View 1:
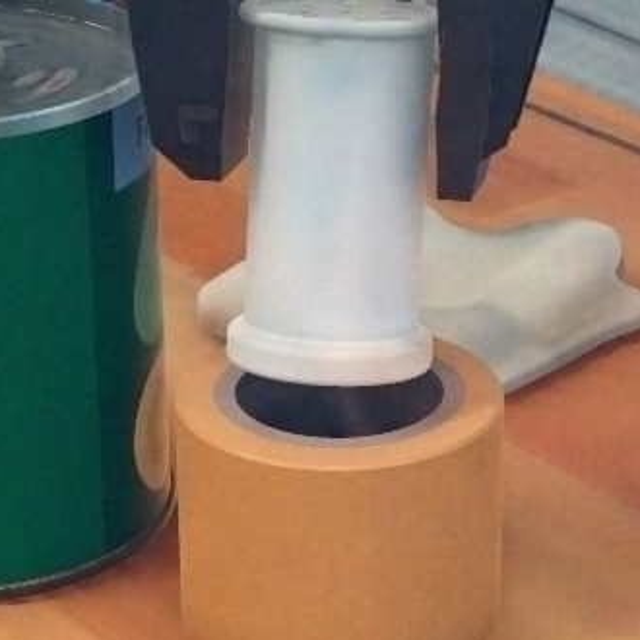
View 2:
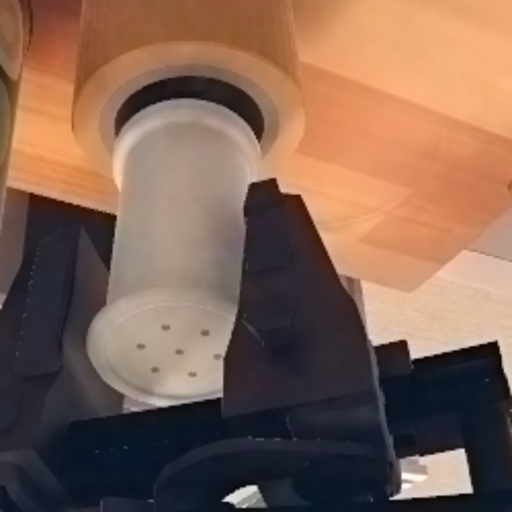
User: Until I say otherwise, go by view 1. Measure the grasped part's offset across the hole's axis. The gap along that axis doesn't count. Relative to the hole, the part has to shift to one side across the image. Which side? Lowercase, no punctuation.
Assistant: right
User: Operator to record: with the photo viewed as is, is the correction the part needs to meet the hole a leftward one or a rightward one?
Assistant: Rightward
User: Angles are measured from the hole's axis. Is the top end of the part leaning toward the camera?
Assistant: No
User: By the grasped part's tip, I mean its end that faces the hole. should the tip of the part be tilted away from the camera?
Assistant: yes
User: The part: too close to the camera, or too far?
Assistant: Too close
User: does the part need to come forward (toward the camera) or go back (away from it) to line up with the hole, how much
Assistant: back, 1.8 mm
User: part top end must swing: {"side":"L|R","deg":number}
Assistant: {"side":"L","deg":3}
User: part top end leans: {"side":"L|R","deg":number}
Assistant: {"side":"R","deg":3}
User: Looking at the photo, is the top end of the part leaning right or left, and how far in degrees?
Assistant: Right, 3°
